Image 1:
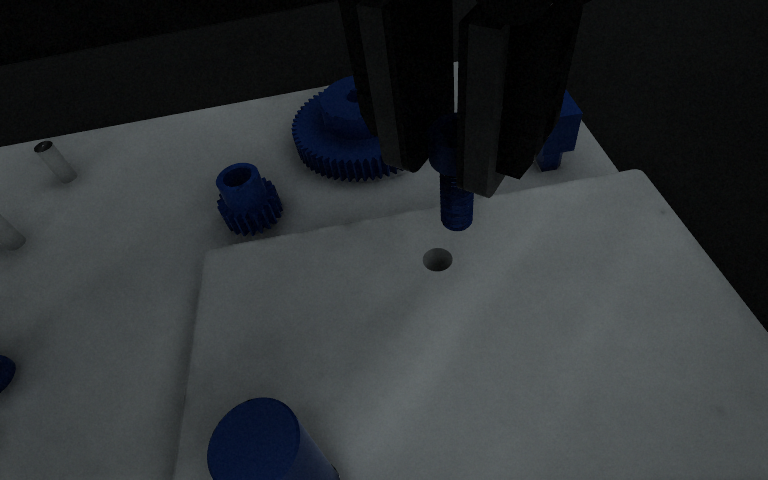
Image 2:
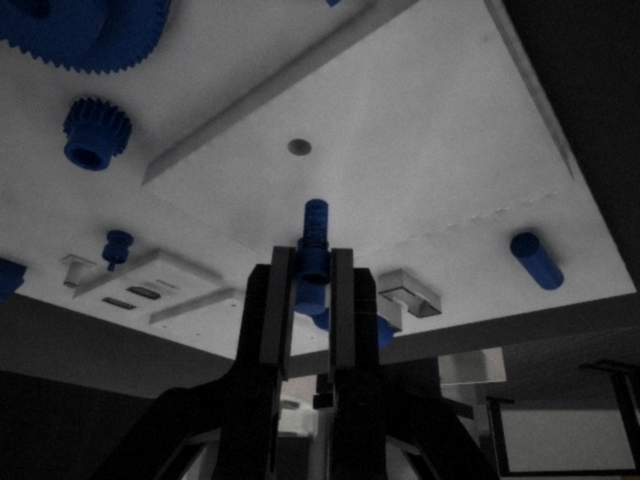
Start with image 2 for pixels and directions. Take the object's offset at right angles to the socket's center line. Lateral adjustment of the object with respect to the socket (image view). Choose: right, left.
Left
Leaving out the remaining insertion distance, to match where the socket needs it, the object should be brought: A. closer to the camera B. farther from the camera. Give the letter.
A
